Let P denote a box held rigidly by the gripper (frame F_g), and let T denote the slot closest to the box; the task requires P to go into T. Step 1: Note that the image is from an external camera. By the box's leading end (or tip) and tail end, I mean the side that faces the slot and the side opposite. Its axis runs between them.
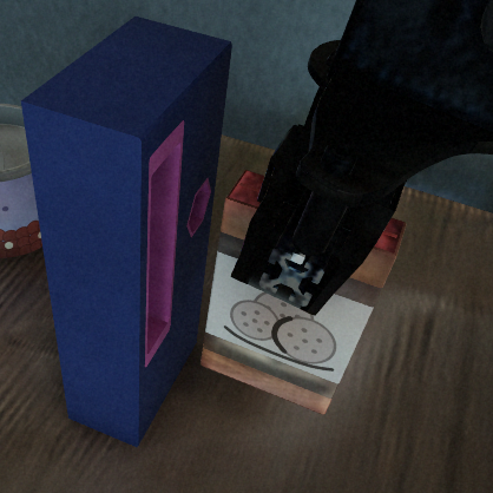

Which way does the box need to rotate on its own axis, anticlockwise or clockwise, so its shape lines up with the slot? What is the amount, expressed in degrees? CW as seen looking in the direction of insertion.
0°

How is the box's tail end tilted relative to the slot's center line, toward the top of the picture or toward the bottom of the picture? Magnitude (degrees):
down, 1°

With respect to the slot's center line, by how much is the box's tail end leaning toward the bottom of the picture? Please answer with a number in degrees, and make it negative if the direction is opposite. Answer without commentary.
1

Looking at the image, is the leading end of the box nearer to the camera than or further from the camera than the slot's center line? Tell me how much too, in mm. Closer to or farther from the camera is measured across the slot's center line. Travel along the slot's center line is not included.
nearer, 2 mm

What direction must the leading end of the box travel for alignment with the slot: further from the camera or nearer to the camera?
further
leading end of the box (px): [219, 279]
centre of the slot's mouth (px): [162, 260]
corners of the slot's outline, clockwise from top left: [181, 140], [169, 320], [146, 356], [151, 175]
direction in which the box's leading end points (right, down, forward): [-0.92, -0.35, 0.20]
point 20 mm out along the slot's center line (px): [217, 280]
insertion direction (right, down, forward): [-0.92, -0.34, 0.20]
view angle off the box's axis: 79°
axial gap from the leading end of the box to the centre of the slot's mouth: 21 mm
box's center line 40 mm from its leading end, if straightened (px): [340, 322]
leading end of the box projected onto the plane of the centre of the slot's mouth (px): [160, 258]
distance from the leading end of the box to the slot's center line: 2 mm
